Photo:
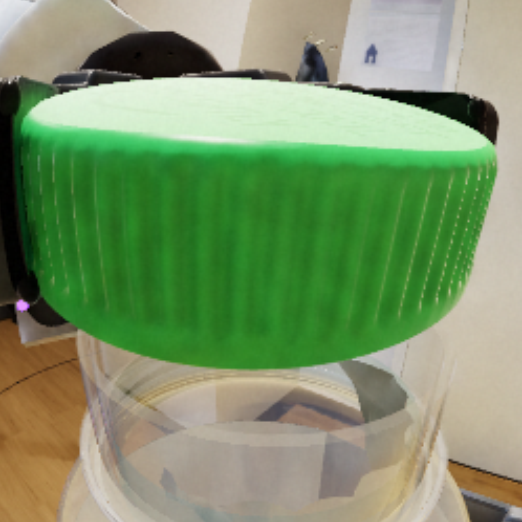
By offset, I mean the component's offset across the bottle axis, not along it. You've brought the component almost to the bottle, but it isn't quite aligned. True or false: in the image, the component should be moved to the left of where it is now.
False

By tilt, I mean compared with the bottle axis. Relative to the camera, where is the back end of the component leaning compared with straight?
Toward the camera

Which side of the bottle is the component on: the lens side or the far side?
the far side

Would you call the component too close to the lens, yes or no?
No
